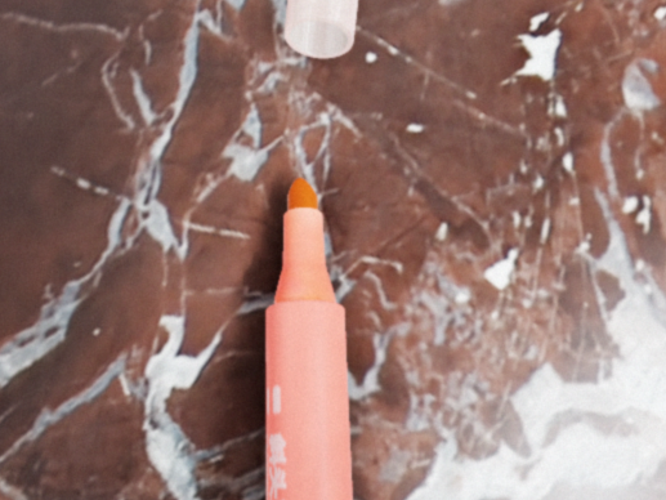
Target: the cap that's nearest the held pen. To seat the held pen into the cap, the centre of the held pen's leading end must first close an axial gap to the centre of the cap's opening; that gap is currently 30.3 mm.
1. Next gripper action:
Tilt the held pen's rear end 7 degrees left and 10 degrees away from the camera, pivoting on its leading end. Then guide it straight in.
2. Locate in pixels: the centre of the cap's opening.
(318, 39)
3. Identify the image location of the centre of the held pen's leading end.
(302, 182)
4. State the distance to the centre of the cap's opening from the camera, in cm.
12.1 cm
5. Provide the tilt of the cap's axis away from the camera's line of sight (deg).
58
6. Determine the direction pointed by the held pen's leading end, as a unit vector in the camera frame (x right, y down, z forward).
[-0.02, -0.97, 0.25]
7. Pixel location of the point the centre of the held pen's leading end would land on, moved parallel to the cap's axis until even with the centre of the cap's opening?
(317, 39)
